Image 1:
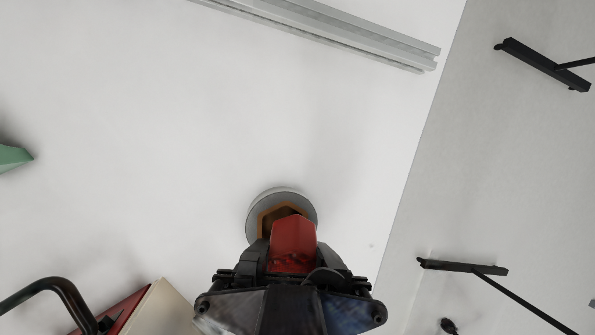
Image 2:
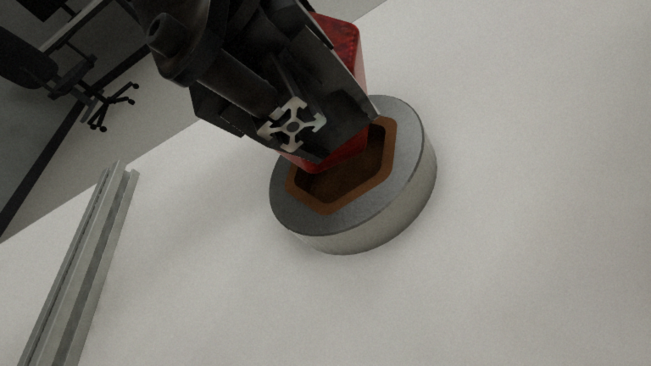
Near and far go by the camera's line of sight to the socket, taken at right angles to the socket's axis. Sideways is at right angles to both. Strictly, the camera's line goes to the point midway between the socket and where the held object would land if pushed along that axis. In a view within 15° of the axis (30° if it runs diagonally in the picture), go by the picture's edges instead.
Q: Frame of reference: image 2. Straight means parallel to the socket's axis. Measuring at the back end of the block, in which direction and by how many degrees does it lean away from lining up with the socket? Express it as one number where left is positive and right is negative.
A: -13°

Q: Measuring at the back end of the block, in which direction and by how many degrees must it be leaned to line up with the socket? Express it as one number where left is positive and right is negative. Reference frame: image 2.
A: +13°

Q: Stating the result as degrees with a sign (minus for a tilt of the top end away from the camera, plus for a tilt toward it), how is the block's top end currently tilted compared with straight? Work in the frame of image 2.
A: +14°

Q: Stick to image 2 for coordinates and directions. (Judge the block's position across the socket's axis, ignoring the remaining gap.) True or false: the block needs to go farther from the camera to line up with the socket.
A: False

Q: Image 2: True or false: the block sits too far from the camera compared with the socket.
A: True

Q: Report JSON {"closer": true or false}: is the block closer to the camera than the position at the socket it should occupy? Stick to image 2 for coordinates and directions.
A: {"closer": false}
